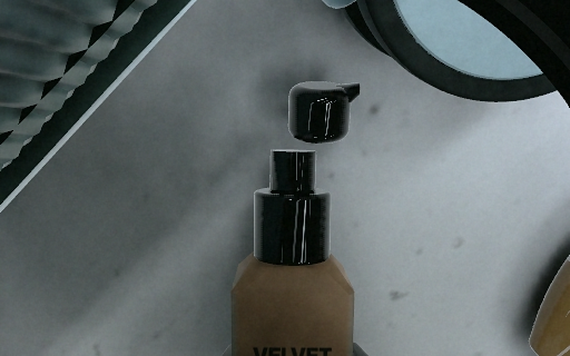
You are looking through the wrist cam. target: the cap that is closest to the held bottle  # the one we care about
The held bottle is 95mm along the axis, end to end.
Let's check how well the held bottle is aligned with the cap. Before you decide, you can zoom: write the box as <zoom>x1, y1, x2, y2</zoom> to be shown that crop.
<zoom>200, 100, 400, 300</zoom>
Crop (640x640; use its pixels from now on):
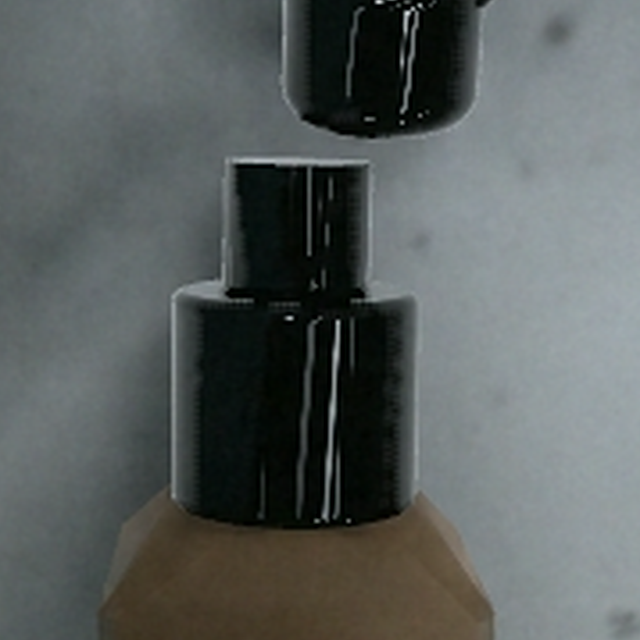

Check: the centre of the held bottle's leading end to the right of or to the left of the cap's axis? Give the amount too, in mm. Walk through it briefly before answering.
Leading end at (298, 160), cap at (377, 117)
Gap along the axis ≈ 3.2 mm
Pushed straight in, it lands at (299, 120)
Its miss has a component of 77.6 px to the left
Scale that way ≈ 13.07 px/mm
Offset = 77.6 / 13.07 = 5.9 mm
So: left, 5.9 mm

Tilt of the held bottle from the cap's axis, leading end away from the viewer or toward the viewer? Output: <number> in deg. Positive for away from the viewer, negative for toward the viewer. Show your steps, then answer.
Leading end at (298, 160)
30 mm back along its center line: (294, 541)
If it were straight, that would be at (288, 504)
The difference has a component of 46.9 px toward the viewer
At about 6.11 px/mm, that's 46.9 / 6.11 = 7.7 mm
Its tail end leans asin(7.7 / 30) = 15° that way, so its leading end points away from the viewer
So: +15
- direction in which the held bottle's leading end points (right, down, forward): [0.01, -1.00, -0.10]
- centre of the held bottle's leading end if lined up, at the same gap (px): (375, 156)
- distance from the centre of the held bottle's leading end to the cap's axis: 6.2 mm
